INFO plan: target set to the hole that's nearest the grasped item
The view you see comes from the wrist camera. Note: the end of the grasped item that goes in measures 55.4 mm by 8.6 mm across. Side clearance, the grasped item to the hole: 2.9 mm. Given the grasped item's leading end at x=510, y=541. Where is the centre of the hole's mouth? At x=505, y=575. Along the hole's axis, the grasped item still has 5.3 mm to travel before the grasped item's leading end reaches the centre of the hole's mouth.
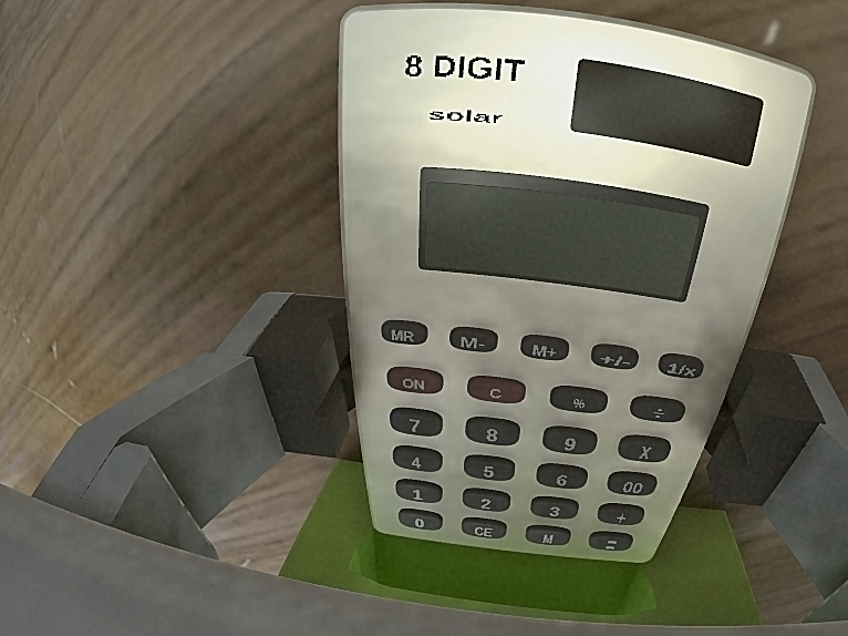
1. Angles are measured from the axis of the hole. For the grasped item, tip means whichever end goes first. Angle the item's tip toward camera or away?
toward
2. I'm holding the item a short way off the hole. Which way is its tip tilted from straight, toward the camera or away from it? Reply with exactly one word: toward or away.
away
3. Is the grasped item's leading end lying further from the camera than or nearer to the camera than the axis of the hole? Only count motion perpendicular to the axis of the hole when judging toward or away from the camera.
further
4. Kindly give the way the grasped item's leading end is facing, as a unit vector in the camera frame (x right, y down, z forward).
[-0.11, 0.79, 0.60]
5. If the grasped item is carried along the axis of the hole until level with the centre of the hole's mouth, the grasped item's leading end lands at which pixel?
x=507, y=558
